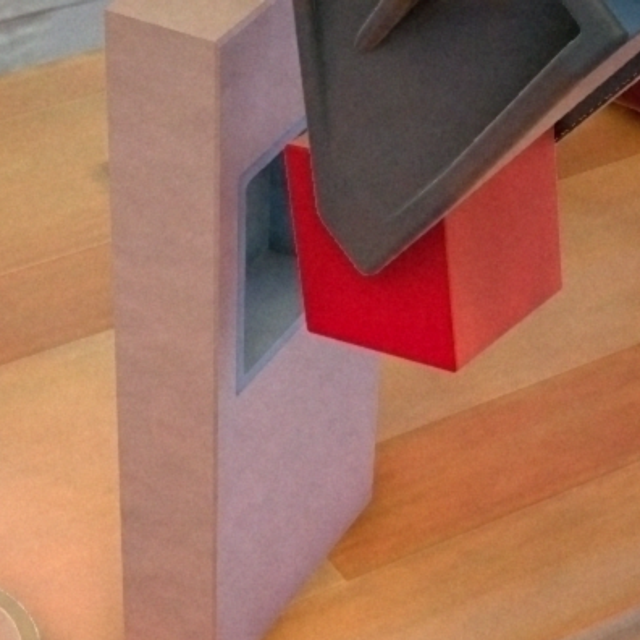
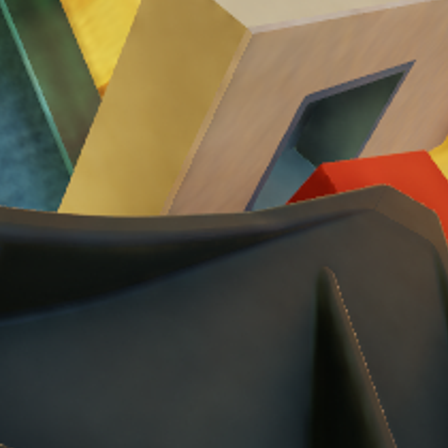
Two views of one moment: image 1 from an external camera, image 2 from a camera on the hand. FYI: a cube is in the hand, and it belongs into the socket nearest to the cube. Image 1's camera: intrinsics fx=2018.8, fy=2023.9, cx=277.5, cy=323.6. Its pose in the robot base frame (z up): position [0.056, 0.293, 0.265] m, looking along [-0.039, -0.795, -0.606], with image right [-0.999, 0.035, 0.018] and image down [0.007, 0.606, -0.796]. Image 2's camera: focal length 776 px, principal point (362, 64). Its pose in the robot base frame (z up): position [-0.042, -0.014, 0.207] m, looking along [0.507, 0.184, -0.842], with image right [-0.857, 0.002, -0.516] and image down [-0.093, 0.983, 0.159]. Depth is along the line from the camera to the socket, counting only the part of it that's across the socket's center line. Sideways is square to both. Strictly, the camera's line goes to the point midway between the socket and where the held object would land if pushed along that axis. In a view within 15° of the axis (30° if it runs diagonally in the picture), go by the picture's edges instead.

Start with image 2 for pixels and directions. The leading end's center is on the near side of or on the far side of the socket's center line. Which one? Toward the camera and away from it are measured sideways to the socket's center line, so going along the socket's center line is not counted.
near side
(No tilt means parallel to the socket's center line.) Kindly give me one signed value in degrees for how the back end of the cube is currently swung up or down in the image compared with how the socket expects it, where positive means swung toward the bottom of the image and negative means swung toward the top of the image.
+14.4°
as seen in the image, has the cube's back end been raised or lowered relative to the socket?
it's been lowered.
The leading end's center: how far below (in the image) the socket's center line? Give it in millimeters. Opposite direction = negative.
+7
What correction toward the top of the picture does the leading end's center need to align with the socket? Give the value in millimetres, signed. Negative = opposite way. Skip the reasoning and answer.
+7
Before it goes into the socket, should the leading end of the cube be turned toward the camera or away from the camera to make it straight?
toward
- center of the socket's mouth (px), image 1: (297, 230)
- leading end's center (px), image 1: (352, 202)
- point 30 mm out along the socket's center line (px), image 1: (470, 287)
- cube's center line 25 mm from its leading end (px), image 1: (488, 235)
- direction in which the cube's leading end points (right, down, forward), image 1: [-0.77, -0.23, 0.60]
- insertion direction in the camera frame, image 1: [-0.87, -0.31, 0.38]
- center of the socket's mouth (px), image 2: (324, 150)
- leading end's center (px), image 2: (331, 203)
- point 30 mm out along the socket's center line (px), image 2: (440, 251)
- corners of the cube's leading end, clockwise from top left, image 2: (319, 162), (425, 147), (341, 234), (229, 263)
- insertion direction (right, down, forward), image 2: [-0.74, -0.59, 0.34]
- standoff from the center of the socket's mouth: 10 mm
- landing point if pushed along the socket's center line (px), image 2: (293, 169)
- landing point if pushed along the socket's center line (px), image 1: (294, 184)
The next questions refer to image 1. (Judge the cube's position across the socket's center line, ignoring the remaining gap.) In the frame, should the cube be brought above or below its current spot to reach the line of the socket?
Below
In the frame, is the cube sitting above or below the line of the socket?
Above
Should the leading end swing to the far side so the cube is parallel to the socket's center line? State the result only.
no
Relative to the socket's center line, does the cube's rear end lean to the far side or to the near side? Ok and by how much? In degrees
near side, 14.6°
